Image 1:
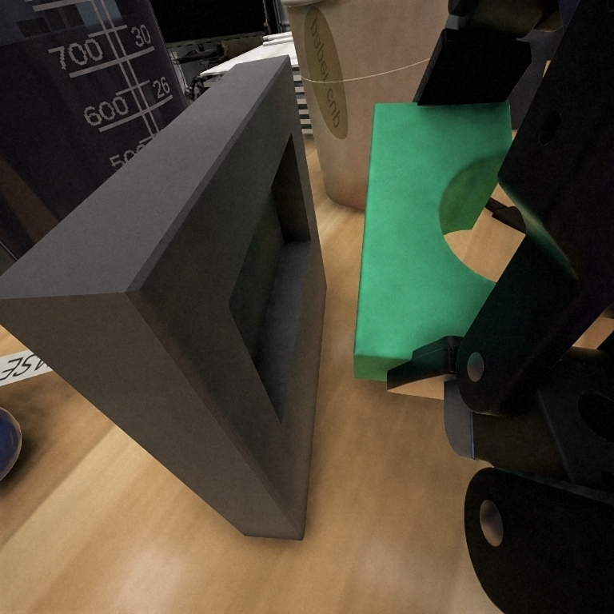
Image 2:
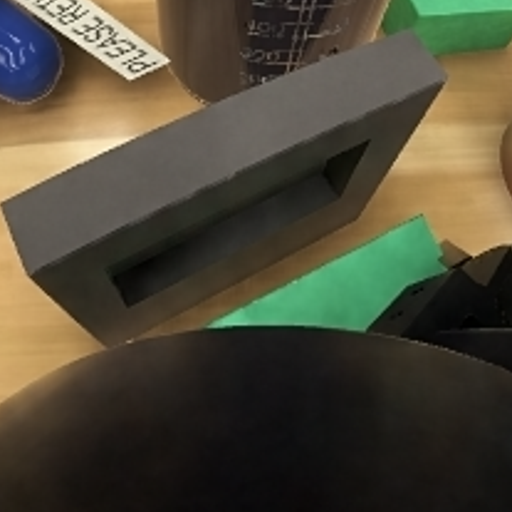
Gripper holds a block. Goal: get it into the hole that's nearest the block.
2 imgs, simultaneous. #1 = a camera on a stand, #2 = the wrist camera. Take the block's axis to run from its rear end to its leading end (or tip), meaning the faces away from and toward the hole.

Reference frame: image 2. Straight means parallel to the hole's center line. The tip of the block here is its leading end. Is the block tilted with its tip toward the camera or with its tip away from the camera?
It's tilted 4° with its tip toward the camera.
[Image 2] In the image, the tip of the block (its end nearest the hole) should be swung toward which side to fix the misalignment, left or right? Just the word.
left
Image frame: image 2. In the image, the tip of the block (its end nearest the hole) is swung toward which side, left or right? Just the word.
right
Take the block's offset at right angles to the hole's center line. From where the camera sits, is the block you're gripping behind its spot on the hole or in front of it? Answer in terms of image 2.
Behind
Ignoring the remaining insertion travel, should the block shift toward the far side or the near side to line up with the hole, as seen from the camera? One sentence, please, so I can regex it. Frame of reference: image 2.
It should shift toward the near side.
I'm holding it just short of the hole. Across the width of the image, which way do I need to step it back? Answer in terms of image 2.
To the left.
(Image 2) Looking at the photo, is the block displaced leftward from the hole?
No
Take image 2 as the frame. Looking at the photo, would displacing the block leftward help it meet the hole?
Yes
